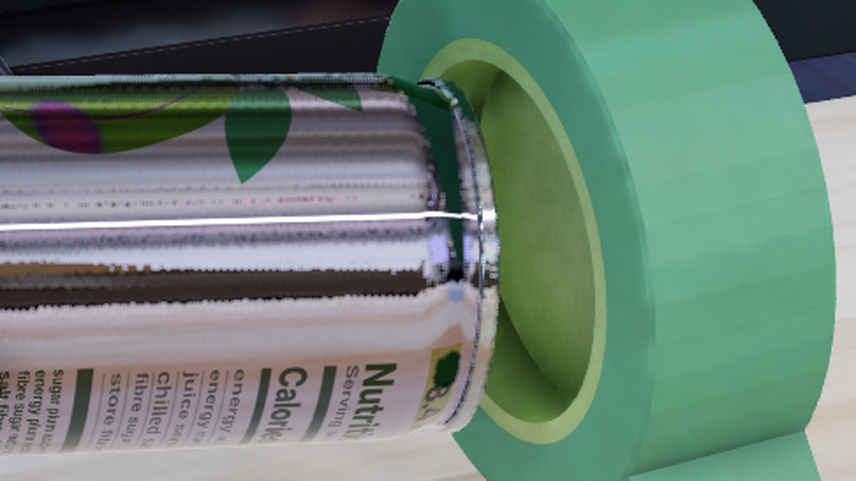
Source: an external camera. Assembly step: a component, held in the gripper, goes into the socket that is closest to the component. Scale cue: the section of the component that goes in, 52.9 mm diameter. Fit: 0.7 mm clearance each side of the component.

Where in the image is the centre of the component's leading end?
(447, 255)
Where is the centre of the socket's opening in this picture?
(500, 242)
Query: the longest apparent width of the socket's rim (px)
370
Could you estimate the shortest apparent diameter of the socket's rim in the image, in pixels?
165
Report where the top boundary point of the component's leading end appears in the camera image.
(440, 78)
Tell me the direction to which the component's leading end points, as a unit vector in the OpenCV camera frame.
[0.95, -0.03, 0.32]
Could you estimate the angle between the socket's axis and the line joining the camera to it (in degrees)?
64
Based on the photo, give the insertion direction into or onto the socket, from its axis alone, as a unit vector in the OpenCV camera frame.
[0.87, -0.20, 0.46]
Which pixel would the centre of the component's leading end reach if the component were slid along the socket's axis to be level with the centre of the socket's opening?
(499, 243)
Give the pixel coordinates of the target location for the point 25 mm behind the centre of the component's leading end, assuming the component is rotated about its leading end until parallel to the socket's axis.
(292, 289)
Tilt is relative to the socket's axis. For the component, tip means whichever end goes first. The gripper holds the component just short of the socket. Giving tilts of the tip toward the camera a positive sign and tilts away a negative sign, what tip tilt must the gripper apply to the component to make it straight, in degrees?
-9°
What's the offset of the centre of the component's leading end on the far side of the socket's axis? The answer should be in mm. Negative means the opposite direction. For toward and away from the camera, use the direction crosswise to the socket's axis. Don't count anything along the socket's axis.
+0.4
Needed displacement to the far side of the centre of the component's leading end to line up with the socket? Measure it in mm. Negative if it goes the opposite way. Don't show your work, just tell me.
-0.4
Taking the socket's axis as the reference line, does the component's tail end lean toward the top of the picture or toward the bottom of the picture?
Up
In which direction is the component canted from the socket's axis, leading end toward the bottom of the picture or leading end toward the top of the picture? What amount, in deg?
11 deg down
